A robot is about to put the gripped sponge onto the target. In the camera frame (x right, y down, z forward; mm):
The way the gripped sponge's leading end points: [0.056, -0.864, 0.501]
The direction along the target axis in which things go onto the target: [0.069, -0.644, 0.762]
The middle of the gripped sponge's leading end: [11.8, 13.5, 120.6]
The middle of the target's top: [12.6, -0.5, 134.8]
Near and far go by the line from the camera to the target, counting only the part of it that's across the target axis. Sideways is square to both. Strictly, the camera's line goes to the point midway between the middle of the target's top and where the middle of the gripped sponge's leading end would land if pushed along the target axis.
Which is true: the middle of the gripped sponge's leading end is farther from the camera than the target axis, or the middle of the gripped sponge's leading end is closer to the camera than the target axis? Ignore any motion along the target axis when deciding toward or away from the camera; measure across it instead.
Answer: farther
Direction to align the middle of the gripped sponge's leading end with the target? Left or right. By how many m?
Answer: left, 0.0004 m
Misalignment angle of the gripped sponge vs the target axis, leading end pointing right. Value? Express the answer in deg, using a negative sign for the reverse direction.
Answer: 1
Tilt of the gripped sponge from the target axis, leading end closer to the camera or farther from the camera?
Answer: closer
